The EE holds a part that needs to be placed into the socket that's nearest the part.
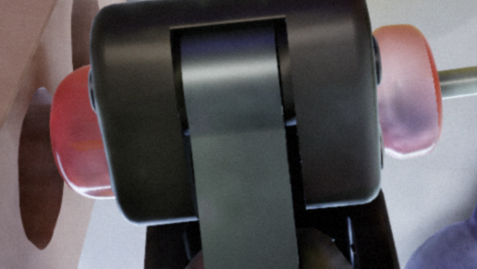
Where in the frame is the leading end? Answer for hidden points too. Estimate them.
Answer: (57, 136)
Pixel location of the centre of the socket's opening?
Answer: (43, 167)
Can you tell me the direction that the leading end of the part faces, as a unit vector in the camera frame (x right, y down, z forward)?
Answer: [-0.99, 0.14, 0.03]
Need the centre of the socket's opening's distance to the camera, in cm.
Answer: 19.4 cm
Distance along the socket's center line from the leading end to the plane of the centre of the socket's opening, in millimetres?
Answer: 2.6 mm
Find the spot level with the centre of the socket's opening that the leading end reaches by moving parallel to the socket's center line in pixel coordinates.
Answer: (45, 136)
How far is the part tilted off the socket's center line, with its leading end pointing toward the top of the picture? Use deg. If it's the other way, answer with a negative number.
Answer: -6.0
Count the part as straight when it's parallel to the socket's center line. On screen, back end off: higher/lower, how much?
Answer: Higher, 6.0°
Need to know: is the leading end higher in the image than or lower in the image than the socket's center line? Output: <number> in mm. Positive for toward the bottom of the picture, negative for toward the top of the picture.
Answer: -6.5
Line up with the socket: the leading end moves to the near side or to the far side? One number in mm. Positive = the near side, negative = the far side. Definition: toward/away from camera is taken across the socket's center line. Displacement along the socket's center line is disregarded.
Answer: 1.2
